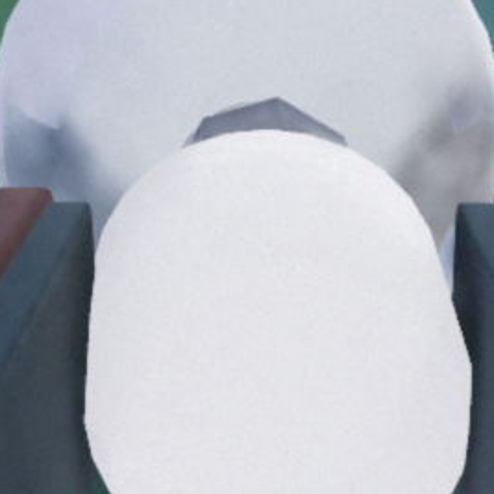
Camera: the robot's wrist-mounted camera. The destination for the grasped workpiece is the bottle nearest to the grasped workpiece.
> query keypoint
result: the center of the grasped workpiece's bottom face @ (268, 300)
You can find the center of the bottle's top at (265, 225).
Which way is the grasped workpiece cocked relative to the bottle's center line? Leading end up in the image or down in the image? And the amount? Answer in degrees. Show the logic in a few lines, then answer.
Leading end at (268, 300)
10 mm back along its center line: (269, 363)
If it were straight, that would be at (269, 335)
The difference has a component of 29.7 px down in the image
At about 13.07 px/mm, that's 29.7 / 13.07 = 2.3 mm
Its tail end leans asin(2.3 / 10) = 13° that way, so its leading end points up in the image
Answer: up, 13 deg
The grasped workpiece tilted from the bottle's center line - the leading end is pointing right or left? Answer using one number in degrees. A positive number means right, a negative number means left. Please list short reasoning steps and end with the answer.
Leading end at (268, 300)
10 mm back along its center line: (269, 363)
If it were straight, that would be at (269, 335)
The difference has a component of 1.4 px left
At about 13.51 px/mm, that's 1.4 / 13.51 = 0.1 mm
Its tail end leans asin(0.1 / 10) = 1° that way, so its leading end points right
Answer: 1
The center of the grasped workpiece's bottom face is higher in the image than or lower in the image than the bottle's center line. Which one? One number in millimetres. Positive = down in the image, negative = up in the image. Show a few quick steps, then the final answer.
Leading end at (268, 300), bottle at (265, 225)
Gap along the axis ≈ 46.3 mm
Pushed straight on, it lands at (263, 191)
Its miss has a component of 33.7 px up in the image
Scale that way ≈ 9.17 px/mm
Offset = 33.7 / 9.17 = 3.7 mm
Answer: -3.7
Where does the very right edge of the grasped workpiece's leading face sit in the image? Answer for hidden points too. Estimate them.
(443, 298)
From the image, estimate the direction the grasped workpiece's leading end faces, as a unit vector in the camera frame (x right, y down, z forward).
[-0.04, -0.62, 0.79]
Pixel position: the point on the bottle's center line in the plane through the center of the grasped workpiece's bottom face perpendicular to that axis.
(271, 344)
